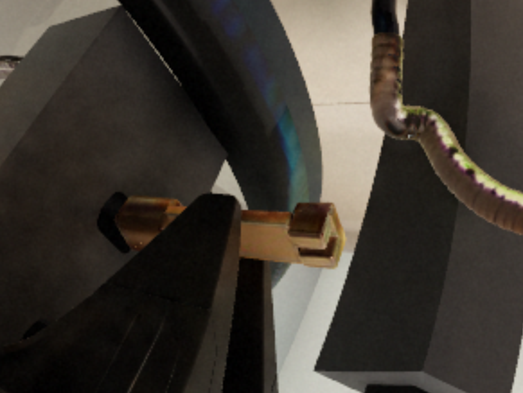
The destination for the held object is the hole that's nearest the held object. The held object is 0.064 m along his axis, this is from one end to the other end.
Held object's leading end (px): x=128, y=222
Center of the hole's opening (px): x=121, y=222
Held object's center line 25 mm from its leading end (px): x=198, y=230
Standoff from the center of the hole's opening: 3 mm
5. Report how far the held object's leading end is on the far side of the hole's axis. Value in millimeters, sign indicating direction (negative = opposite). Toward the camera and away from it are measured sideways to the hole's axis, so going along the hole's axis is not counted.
0
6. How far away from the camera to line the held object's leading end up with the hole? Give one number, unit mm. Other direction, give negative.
0
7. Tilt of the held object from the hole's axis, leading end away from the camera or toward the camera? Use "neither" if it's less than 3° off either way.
Toward
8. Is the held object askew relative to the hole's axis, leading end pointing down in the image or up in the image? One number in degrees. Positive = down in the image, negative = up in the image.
0.9
